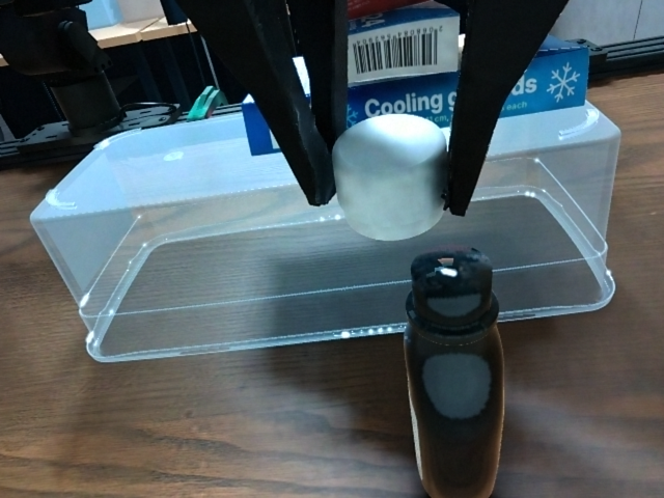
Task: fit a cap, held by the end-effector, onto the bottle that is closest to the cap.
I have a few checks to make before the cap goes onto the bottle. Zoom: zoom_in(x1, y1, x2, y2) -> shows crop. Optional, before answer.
zoom_in(250, 110, 510, 370)
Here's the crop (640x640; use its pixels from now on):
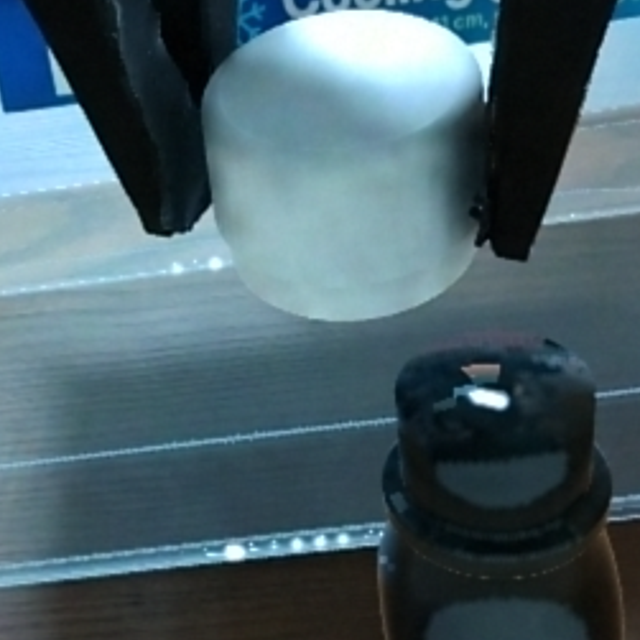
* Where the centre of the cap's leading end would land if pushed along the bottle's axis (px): [367, 380]
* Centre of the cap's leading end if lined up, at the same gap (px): [491, 236]
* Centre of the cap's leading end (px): [353, 234]
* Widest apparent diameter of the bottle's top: 203 px
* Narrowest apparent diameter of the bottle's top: 125 px

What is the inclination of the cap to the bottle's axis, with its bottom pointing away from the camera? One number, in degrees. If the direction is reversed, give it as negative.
8

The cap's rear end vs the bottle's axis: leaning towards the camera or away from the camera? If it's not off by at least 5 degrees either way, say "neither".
Towards
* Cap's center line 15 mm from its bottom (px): [342, 128]

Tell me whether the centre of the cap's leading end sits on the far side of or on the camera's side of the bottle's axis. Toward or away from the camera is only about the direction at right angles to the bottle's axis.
Far side

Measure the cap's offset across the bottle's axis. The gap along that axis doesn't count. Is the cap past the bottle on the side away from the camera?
Yes
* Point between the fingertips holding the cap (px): [346, 225]
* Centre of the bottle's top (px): [493, 387]
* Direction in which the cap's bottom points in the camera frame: [0.17, 0.69, 0.70]
